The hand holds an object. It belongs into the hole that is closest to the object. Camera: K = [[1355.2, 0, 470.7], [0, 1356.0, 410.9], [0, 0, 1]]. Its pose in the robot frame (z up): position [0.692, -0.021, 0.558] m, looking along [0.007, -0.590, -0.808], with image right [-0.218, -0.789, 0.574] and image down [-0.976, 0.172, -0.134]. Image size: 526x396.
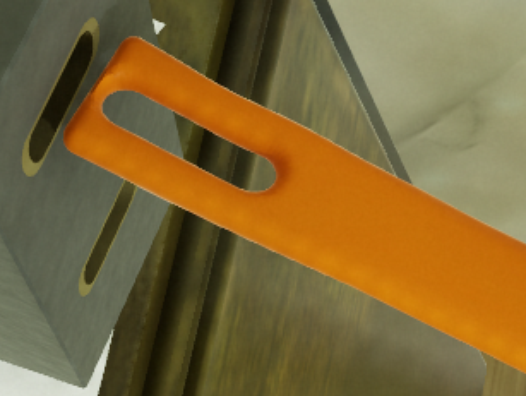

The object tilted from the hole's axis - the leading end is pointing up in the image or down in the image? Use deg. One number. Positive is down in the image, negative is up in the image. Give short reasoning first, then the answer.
Leading end at (91, 88)
50 mm back along its center line: (380, 237)
If it were straight, that would be at (396, 192)
The difference has a component of 48.6 px down in the image
At about 6.42 px/mm, that's 48.6 / 6.42 = 7.6 mm
Its tail end leans asin(7.6 / 50) = 9° that way, so its leading end points up in the image
=> -9
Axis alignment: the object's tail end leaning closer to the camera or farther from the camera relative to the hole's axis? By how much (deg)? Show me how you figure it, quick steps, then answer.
If it were straight, the object would be seen about 71° from end-on
It's seen about 77° from end-on
Its tail end leans 77 - 71 = 6° farther from the camera, so its leading end points closer to the camera
=> farther, 6°
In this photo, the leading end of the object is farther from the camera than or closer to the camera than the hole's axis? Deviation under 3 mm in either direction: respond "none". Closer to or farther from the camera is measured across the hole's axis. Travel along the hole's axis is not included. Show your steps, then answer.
Leading end at (91, 88), hole at (62, 96)
Gap along the axis ≈ 3.8 mm
Pushed straight in, it lands at (68, 80)
Its miss has a component of 1.9 px farther from the camera
Scale that way ≈ 2.4 px/mm
Offset = 1.9 / 2.4 = 0.8 mm
=> none
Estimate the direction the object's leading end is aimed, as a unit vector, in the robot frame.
[0.63, 0.70, -0.35]
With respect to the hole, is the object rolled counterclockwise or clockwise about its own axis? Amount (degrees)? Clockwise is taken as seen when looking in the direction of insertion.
clockwise, 3°
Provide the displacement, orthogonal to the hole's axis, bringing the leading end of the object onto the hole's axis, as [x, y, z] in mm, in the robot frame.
[-2.3, 1.4, -0.5]
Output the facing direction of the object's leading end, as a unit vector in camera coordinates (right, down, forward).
[-0.89, -0.45, -0.12]
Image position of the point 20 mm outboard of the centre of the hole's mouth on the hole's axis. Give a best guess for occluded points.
(184, 138)
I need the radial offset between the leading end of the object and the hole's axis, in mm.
2.8 mm
